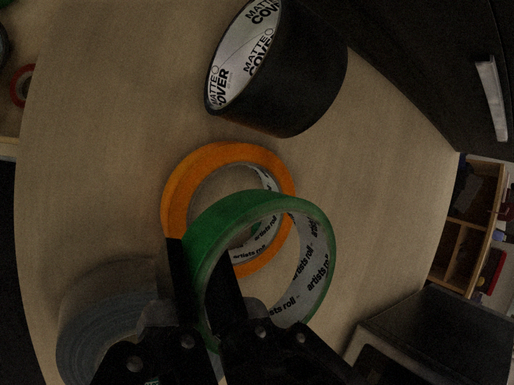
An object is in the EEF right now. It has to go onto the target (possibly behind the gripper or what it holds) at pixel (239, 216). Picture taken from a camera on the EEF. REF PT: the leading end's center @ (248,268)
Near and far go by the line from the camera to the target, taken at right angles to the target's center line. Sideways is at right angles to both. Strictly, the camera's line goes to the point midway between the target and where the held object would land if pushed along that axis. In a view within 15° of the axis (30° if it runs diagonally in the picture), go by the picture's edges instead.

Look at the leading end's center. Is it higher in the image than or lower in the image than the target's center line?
lower
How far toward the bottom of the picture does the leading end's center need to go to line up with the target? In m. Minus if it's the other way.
-0.023
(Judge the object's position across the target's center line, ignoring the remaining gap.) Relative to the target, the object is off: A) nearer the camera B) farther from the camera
A
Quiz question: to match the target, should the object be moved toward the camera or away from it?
Away from it
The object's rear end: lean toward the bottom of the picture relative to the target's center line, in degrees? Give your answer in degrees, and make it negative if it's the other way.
-3
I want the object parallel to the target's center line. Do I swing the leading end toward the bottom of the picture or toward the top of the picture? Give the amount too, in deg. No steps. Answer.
up, 3°
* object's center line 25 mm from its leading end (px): (276,287)
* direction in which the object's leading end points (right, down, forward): [-0.56, -0.17, 0.81]
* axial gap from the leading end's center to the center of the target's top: 0.048 m
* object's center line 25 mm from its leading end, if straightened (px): (274,290)
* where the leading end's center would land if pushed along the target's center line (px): (214,237)
